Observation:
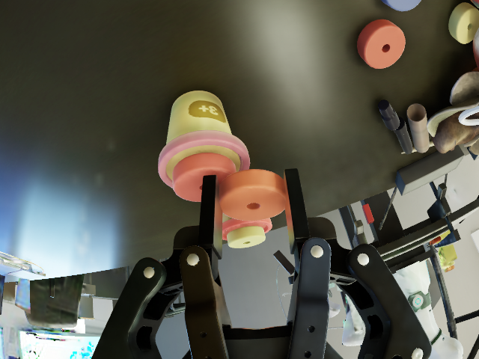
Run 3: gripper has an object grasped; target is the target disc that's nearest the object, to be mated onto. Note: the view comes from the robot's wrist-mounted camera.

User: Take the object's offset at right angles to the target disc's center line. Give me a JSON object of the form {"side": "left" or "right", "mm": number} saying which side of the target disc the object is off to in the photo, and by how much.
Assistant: {"side": "right", "mm": 25.2}
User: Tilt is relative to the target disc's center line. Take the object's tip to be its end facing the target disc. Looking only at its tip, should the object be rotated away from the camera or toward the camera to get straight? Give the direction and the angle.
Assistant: Toward the camera, 4.6°
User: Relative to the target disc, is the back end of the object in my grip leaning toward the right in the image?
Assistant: No
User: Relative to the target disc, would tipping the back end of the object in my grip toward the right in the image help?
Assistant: Yes
